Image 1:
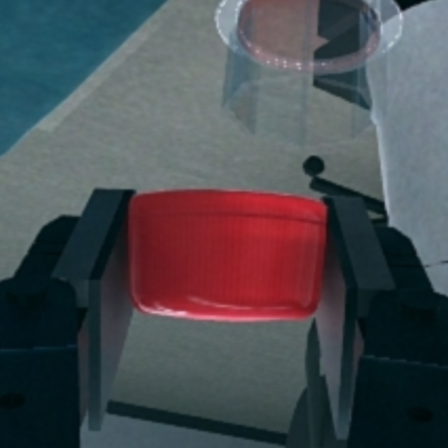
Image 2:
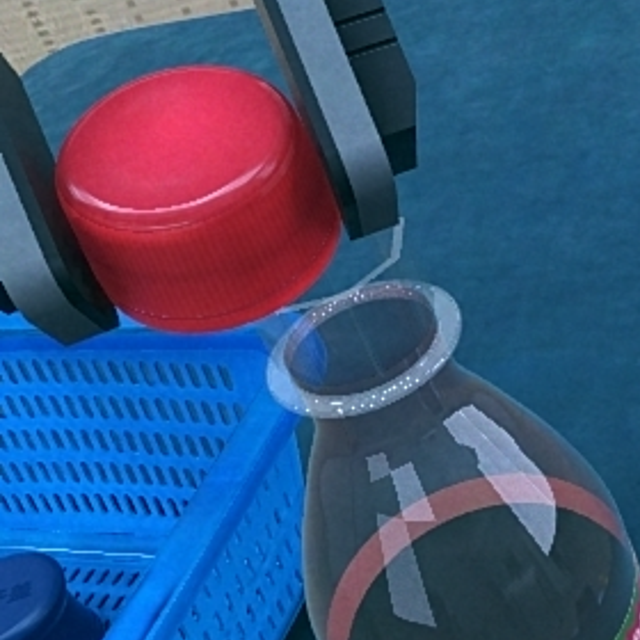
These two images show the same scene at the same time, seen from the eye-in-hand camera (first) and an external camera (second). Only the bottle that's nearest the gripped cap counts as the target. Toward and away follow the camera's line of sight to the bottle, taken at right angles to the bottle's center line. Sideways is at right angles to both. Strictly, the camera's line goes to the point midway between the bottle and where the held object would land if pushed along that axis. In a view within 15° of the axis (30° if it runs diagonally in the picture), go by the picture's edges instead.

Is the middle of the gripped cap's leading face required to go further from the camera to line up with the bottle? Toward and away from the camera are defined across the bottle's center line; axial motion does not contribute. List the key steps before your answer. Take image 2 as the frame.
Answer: Image 2: leading end at (222, 240), bottle at (322, 256)
Image 1: leading end at (228, 202), bottle at (303, 114)
Let g be the gap along the axis, d the offset away from image 2's camera, and s the offset to the right in image 2
s ≈ -11.2 mm
In image 2 it looks 6.8 mm out along the axis: 0.87 g + 0.49 d + 0.02 s = 6.8
In image 1 it looks 14.9 mm out along the axis: 0.89 g - 0.46 d = 14.9
Solving: g = 12.6 mm, d = -8.0 mm
=> Yes

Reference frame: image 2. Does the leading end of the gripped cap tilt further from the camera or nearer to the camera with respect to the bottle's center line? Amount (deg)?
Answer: 15° further
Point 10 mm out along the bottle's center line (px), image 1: (300, 171)
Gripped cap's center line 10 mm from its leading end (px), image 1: (226, 265)
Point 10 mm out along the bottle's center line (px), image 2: (295, 198)
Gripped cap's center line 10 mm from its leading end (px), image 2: (195, 185)
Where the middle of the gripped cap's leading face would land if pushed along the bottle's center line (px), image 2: (262, 315)
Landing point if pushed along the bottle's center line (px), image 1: (235, 132)
